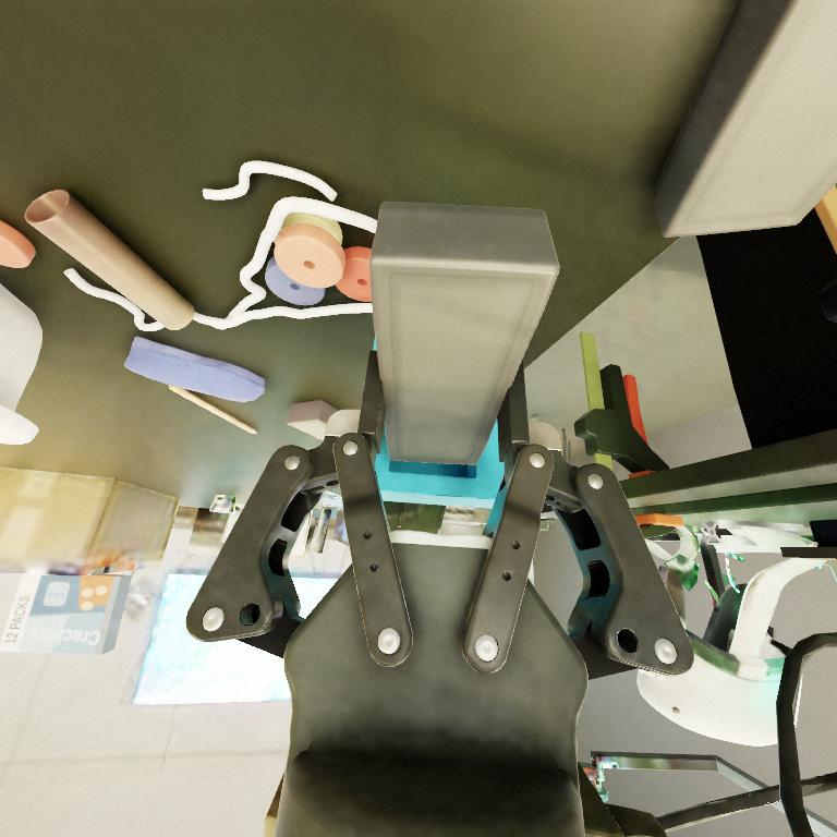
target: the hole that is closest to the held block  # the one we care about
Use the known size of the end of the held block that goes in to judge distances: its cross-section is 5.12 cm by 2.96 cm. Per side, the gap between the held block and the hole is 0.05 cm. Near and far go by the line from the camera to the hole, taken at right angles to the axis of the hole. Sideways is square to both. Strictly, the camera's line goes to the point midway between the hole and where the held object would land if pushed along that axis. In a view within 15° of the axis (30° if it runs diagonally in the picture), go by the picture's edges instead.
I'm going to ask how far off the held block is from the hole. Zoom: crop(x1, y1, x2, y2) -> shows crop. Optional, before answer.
crop(290, 200, 680, 590)
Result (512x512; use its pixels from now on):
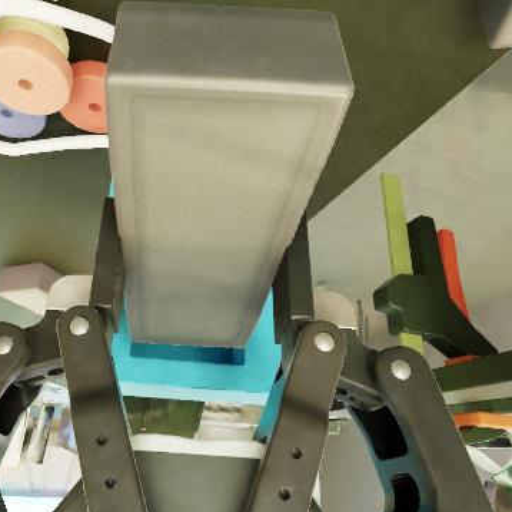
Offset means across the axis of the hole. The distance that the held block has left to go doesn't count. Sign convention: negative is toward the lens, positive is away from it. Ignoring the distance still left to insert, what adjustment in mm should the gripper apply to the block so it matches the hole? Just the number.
-3
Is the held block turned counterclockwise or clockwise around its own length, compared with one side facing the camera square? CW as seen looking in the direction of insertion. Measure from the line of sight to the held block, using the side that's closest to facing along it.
counterclockwise
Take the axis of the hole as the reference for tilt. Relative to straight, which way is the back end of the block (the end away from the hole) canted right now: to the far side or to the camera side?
Far side
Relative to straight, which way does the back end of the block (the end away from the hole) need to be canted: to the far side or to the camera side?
Camera side
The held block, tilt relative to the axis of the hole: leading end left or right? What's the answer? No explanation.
right
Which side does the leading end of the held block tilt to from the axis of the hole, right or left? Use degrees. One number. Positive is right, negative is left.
8
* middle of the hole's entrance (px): (189, 328)
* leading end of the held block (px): (188, 316)
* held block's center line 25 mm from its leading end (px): (192, 287)
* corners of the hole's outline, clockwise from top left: (134, 291), (245, 301), (245, 366), (128, 356)
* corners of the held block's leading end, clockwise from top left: (135, 285), (243, 291), (245, 350), (130, 343)
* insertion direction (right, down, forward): [-0.09, 0.35, 0.93]
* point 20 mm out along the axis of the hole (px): (195, 315)
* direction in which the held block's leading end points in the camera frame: [-0.03, 0.52, 0.85]
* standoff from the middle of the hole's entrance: 7 mm
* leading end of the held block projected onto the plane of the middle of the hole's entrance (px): (186, 320)
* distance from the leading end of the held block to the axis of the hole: 4 mm
